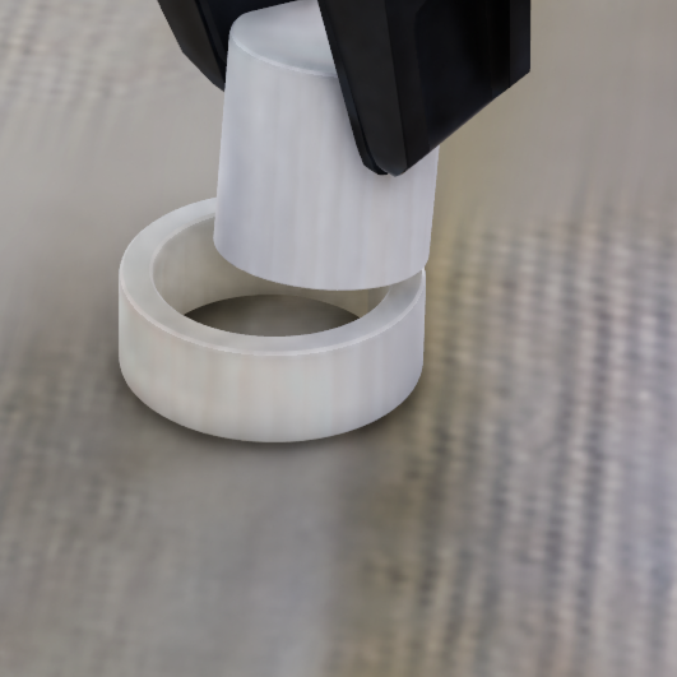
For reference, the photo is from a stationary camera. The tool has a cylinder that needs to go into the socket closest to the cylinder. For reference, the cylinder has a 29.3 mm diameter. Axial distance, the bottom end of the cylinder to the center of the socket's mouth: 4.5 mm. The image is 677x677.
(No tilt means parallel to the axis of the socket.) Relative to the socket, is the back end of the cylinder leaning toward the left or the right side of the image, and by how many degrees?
Toward the right side, 4 degrees
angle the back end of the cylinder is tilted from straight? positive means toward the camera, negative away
-9°
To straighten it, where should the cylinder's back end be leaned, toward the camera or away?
It should be leaned toward the camera.
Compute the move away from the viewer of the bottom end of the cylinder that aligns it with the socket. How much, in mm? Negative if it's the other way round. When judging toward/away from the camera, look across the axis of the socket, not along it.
+2
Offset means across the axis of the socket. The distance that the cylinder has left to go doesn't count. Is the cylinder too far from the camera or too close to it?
Too close to the camera, by 2 mm.
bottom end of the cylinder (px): (320, 247)
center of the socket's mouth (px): (272, 269)
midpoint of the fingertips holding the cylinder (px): (364, 90)
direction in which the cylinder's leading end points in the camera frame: [-0.07, 0.92, 0.39]
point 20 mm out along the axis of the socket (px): (274, 142)
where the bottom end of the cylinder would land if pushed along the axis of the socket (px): (320, 276)
